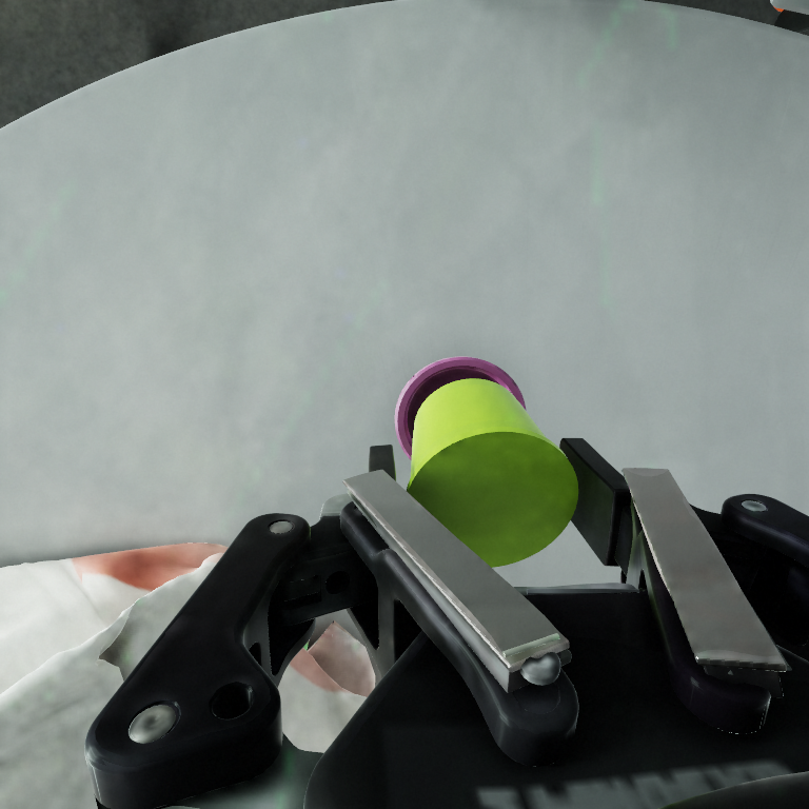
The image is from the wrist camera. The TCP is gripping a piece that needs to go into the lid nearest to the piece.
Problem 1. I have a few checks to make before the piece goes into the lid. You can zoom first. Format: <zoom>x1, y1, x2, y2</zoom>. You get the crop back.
<zoom>340, 270, 560, 490</zoom>
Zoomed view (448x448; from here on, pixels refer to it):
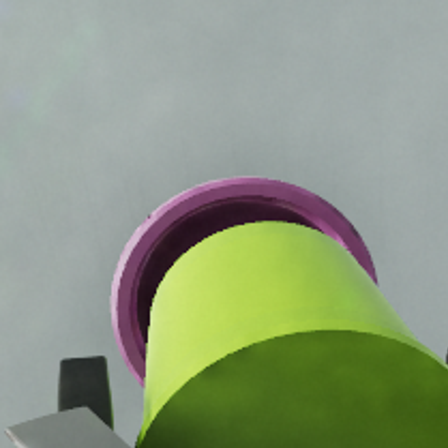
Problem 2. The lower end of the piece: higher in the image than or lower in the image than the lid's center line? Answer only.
Higher
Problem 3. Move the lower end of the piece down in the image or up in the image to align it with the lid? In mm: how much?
Down, 2 mm
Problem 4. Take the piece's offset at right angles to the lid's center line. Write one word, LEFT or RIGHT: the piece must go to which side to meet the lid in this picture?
RIGHT
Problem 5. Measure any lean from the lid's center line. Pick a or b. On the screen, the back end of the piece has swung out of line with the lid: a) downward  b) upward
a
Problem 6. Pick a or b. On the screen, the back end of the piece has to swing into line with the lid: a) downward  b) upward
b
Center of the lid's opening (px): x=247, y=305
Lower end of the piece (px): x=259, y=314
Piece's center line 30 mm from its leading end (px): x=296, y=408
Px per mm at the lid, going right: 5.3
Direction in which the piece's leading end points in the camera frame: [-0.08, -0.43, 0.90]
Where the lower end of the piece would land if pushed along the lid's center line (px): x=241, y=297
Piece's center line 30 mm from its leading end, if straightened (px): x=297, y=349
